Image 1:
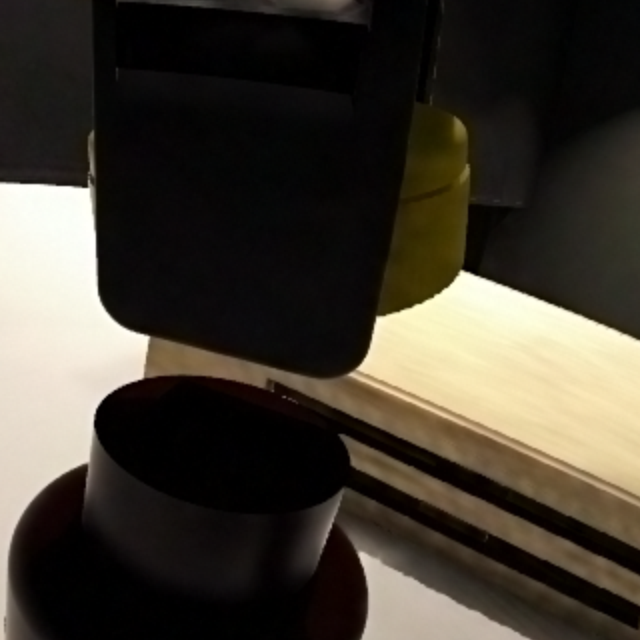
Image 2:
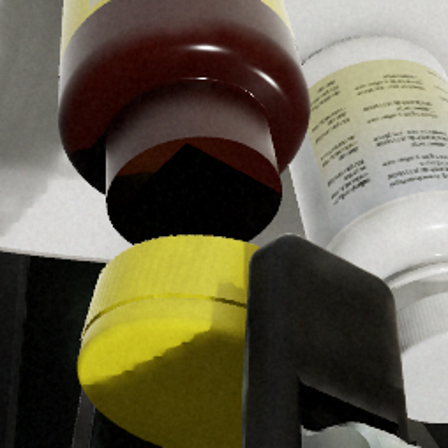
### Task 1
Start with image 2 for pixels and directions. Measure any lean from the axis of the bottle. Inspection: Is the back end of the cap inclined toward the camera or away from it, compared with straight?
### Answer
The back end is inclined 2° away from the camera.
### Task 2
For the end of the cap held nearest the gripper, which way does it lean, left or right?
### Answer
left
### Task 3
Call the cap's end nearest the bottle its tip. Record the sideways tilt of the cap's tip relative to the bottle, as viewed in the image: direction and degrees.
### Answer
Right, 15°
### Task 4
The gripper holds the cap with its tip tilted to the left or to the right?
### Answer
The tip is tilted to the right.
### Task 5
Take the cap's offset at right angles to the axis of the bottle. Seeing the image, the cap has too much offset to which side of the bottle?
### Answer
The right
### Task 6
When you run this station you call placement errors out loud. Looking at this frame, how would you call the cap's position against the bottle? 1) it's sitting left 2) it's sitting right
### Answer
2
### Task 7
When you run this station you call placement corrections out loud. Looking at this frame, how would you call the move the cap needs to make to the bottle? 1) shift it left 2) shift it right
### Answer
1
